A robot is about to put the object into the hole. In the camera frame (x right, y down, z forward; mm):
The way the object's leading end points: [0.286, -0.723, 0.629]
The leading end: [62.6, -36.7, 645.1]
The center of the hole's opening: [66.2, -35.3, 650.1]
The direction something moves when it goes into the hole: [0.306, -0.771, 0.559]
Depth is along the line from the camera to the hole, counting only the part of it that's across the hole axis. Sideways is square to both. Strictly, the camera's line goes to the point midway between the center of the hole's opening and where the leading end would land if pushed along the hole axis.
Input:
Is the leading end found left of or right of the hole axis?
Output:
Left
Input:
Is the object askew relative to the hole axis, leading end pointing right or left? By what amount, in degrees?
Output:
1 degree left
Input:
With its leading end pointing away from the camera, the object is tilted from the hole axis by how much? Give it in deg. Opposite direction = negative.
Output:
5
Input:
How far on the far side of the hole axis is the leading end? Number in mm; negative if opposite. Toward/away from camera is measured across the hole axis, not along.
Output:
-5
